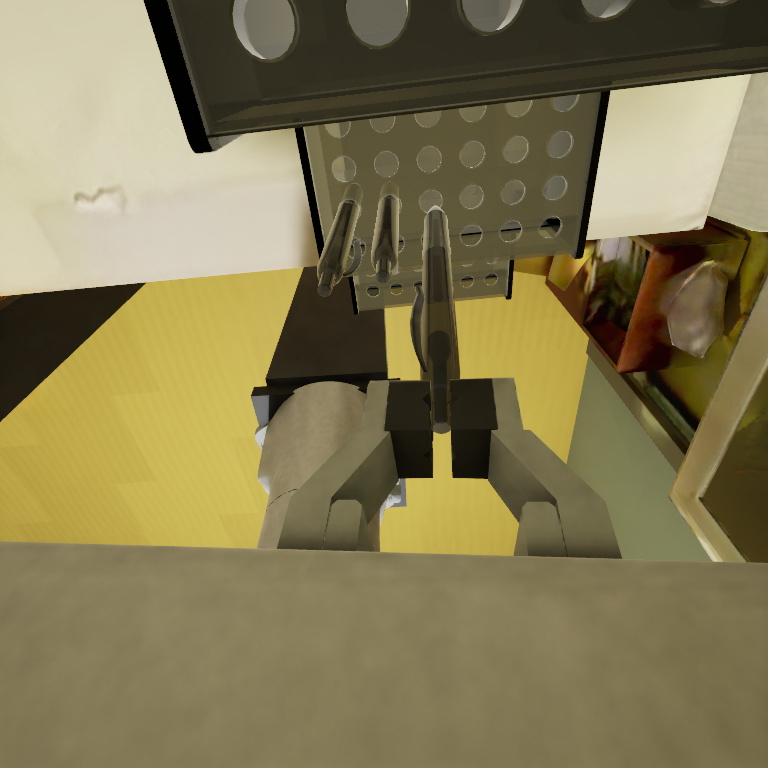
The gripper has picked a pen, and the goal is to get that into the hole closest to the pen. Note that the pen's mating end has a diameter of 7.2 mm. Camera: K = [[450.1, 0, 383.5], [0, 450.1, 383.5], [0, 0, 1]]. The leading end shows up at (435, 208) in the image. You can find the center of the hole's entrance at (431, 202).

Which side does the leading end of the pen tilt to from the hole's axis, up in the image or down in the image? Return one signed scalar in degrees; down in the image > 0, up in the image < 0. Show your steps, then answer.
Leading end at (435, 208)
50 mm back along its center line: (436, 253)
If it were straight, that would be at (450, 242)
The difference has a component of 11.4 px down in the image
At about 2.62 px/mm, that's 11.4 / 2.62 = 4.4 mm
Its rear end leans asin(4.4 / 50) = 5° that way, so its leading end points up in the image
So: -5
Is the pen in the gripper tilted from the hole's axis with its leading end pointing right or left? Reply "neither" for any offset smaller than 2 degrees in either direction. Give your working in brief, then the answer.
Leading end at (435, 208)
50 mm back along its center line: (436, 253)
If it were straight, that would be at (450, 242)
The difference has a component of 13.0 px left
At about 2.63 px/mm, that's 13.0 / 2.63 = 4.9 mm
Its rear end leans asin(4.9 / 50) = 6° that way, so its leading end points right
So: Right
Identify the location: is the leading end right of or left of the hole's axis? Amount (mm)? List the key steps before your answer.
Leading end at (435, 208), hole at (431, 202)
Gap along the axis ≈ 16.4 mm
Pushed straight in, it lands at (431, 200)
Its miss has a component of 0.5 px right
Scale that way ≈ 2.01 px/mm
Offset = 0.5 / 2.01 = 0.2 mm
So: 0.2 mm right
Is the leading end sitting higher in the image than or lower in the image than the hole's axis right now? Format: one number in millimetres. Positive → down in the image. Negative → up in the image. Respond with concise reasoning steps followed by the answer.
Leading end at (435, 208), hole at (431, 202)
Gap along the axis ≈ 16.4 mm
Pushed straight in, it lands at (431, 200)
Its miss has a component of 1.8 px up in the image
Scale that way ≈ 2.12 px/mm
Offset = 1.8 / 2.12 = 0.8 mm
So: -0.8
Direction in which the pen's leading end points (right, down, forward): [0.08, -0.64, 0.76]
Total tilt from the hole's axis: 8 degrees
